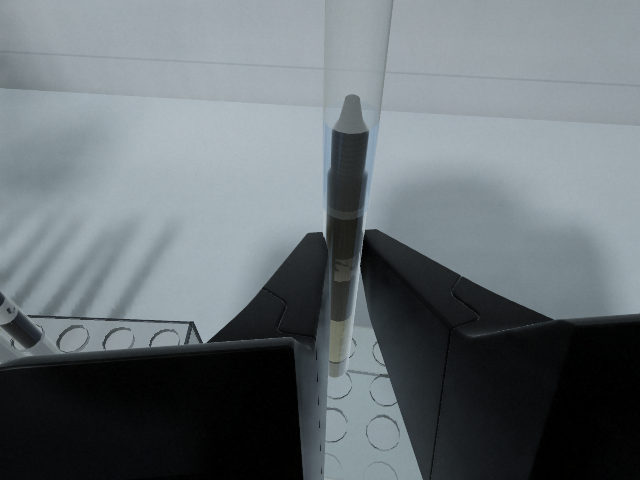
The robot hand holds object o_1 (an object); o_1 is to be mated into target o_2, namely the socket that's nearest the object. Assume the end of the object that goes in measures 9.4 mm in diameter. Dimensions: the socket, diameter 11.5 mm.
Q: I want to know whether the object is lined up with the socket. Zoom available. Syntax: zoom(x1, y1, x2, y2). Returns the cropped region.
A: zoom(270, 310, 380, 420)
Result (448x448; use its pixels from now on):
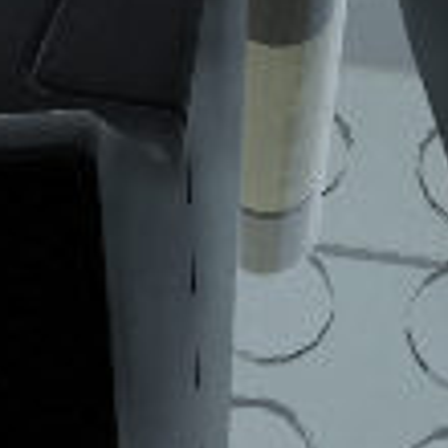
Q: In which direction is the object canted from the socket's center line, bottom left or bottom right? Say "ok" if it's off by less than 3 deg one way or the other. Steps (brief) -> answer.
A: Bottom at [264, 229]
30 mm back along its center line: [275, 68]
If it were straight, that would be at [269, 70]
The difference has a component of 5.8 px right
At about 13.06 px/mm, that's 5.8 / 13.06 = 0.4 mm
Its back end leans asin(0.4 / 30) = 1° that way, so its bottom points left
Answer: ok
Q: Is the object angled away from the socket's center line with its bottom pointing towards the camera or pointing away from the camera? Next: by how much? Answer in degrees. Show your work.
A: Bottom at [264, 229]
30 mm back along its center line: [275, 68]
If it were straight, that would be at [269, 70]
The difference has a component of 2.3 px away from the camera
At about 11.75 px/mm, that's 2.3 / 11.75 = 0.2 mm
Its back end leans asin(0.2 / 30) = 0° that way
Answer: 0 deg
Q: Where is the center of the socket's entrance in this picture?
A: [269, 296]
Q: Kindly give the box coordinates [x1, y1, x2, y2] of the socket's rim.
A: [208, 236, 332, 358]
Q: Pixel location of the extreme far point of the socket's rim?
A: [271, 235]
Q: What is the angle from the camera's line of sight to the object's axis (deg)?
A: 23
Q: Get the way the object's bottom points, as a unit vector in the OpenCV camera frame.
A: [0.00, 0.63, 0.78]
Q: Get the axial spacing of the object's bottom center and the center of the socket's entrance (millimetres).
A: 11.2
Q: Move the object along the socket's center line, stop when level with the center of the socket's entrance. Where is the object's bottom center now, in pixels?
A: [263, 278]
